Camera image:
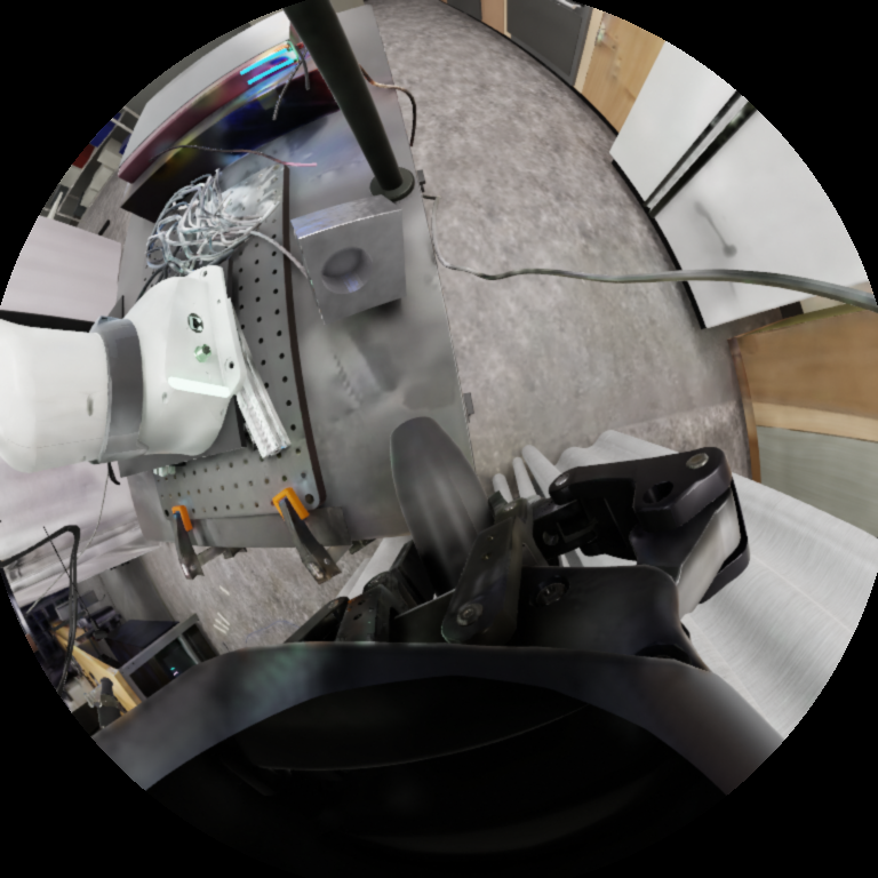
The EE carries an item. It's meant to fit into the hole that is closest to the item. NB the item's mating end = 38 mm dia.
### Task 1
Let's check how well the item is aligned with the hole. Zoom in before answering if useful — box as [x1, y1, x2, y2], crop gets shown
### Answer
[160, 230, 610, 680]
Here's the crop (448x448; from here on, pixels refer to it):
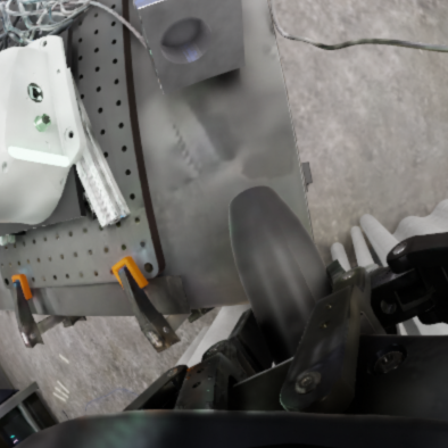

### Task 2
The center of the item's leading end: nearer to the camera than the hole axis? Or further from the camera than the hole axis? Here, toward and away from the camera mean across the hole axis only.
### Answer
Further

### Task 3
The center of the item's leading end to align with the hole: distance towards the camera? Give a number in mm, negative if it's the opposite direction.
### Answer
4.4

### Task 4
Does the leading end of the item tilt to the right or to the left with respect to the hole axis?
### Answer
Right
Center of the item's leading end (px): [251, 198]
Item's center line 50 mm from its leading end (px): [289, 288]
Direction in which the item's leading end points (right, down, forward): [-0.38, -0.83, 0.41]
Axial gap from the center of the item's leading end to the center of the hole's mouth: 145.8 mm
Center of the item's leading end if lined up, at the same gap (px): [272, 181]
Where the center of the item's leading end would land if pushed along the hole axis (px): [173, 54]
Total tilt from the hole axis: 5°
